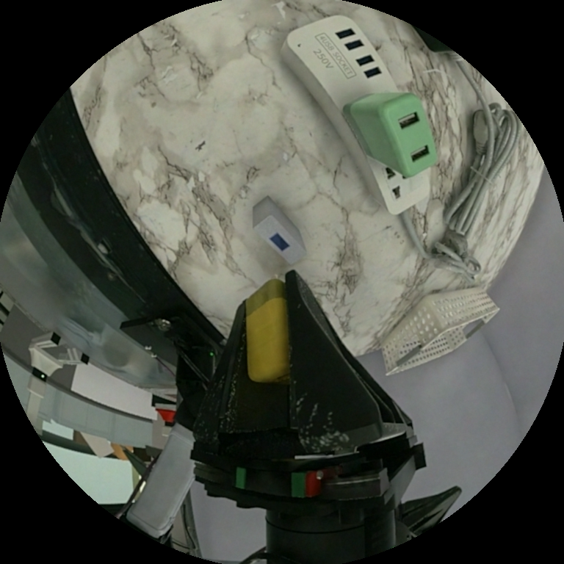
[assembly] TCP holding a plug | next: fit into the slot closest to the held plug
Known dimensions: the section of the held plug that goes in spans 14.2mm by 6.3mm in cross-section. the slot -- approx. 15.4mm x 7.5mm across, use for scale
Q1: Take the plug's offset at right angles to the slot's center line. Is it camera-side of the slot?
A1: No.
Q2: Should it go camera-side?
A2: Yes.
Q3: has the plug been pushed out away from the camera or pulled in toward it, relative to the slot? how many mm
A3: pushed out away from the camera, 3 mm
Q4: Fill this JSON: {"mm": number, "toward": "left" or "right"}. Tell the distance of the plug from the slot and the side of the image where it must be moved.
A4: {"mm": 3, "toward": "right"}
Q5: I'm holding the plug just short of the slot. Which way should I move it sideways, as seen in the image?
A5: Right.
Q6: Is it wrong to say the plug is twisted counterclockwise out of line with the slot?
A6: No
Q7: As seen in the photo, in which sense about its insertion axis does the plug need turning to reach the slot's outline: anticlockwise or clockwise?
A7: clockwise
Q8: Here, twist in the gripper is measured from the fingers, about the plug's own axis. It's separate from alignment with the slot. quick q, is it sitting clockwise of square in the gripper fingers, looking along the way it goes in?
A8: no
